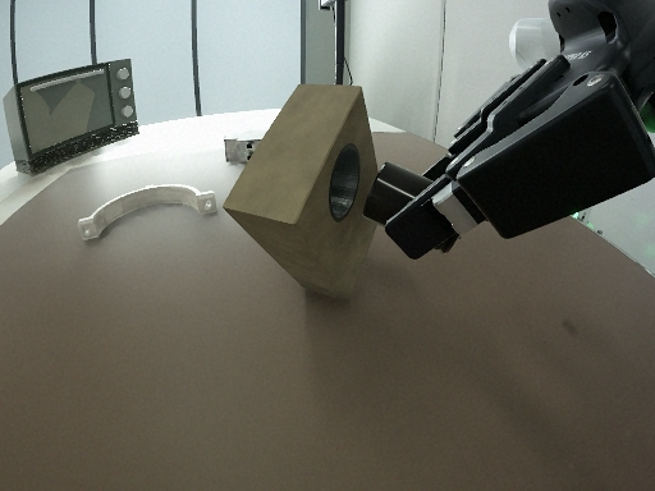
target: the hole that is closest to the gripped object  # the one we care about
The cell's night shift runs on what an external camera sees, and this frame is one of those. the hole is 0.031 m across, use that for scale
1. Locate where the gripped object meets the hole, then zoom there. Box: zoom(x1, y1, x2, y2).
zoom(310, 130, 440, 260)
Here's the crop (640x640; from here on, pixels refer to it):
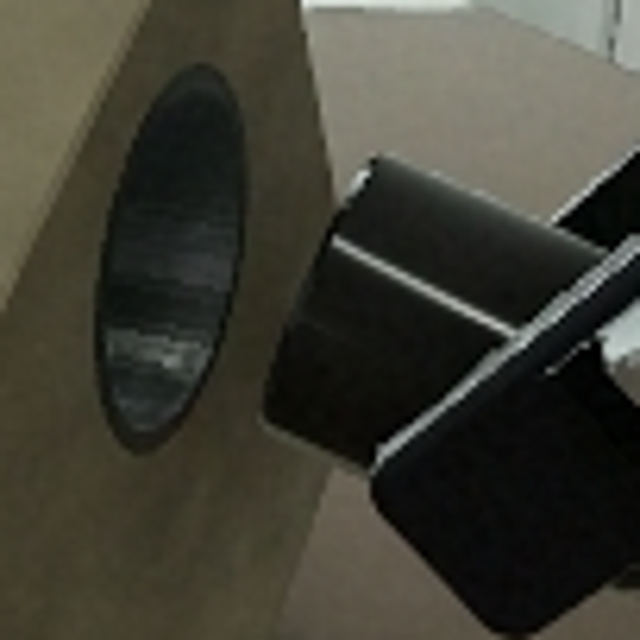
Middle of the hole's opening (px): (179, 260)
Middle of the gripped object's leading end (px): (320, 290)
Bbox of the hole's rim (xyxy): [105, 87, 240, 430]
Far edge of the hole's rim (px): (233, 271)
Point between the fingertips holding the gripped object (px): (463, 480)
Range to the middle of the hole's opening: 13.7 cm
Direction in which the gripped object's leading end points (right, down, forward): [-0.89, -0.42, 0.19]
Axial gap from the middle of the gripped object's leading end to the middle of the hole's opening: 8.5 mm
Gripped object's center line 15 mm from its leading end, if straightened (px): (467, 321)
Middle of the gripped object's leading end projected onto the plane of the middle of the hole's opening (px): (240, 275)

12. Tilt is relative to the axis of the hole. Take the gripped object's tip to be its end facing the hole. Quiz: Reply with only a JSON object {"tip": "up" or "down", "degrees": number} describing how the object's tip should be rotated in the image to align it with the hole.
{"tip": "down", "degrees": 12}

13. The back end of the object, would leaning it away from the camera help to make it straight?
No

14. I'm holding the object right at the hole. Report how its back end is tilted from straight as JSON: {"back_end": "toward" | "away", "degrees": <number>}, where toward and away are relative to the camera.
{"back_end": "away", "degrees": 8}

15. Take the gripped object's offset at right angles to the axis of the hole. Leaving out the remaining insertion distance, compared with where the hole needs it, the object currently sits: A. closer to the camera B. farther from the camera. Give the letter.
B

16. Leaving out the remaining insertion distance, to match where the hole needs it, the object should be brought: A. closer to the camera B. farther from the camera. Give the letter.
A
